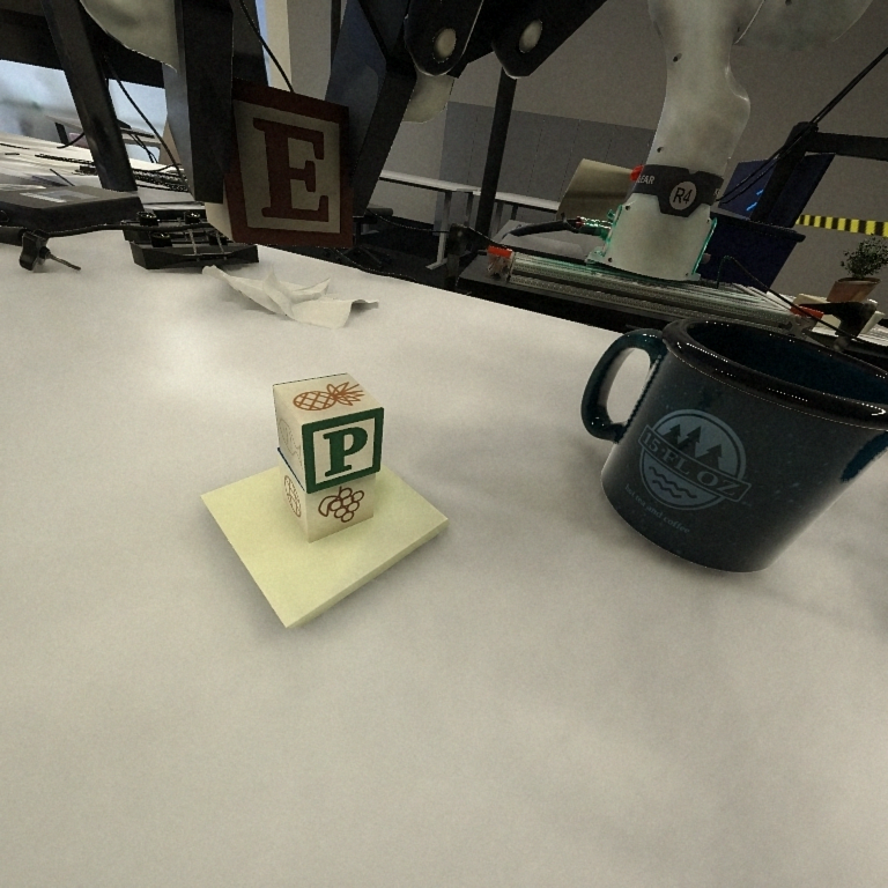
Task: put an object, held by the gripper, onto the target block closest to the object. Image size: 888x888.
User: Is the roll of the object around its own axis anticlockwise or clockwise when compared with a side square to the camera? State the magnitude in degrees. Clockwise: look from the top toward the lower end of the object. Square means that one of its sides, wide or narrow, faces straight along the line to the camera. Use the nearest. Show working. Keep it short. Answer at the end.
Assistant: Across its lower end, its midline runs from (218, 232) to (331, 238)
Square to the camera, that would run from (217, 229) to (334, 241)
So it's rolled about 17° anticlockwise
So: Anticlockwise, 17°

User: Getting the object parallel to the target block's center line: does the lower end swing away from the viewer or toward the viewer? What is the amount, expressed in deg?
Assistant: Away, 1°

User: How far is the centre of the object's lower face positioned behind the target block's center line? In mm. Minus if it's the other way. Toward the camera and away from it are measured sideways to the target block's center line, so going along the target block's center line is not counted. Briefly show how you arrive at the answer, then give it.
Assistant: Lower end at (279, 235), target block at (327, 395)
Gap along the axis ≈ 50.1 mm
Pushed straight on, it lands at (293, 396)
Its miss has a component of 0.3 px toward the viewer
Scale that way ≈ 1.41 px/mm
Offset = 0.3 / 1.41 = 0.2 mm
So: -0.2

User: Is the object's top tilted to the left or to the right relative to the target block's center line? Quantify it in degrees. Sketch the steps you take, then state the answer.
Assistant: Lower end at (279, 235)
20 mm back along its center line: (271, 144)
If it were straight, that would be at (271, 144)
The difference has a component of 0.4 px to the right
At about 4.51 px/mm, that's 0.4 / 4.51 = 0.1 mm
Its top leans asin(0.1 / 20) = 0° that way
So: 0°

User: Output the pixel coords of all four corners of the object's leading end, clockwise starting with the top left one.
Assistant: (206, 222), (312, 229), (353, 248), (233, 243)

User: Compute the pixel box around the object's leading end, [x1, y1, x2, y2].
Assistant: [206, 222, 353, 248]

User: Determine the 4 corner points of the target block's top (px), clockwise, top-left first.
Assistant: (271, 384), (348, 372), (385, 407), (301, 426)

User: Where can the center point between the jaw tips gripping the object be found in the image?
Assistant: (275, 179)

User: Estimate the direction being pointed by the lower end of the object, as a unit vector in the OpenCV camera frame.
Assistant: [-0.14, 0.82, 0.55]

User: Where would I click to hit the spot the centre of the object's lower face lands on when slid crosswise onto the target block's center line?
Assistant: (323, 240)
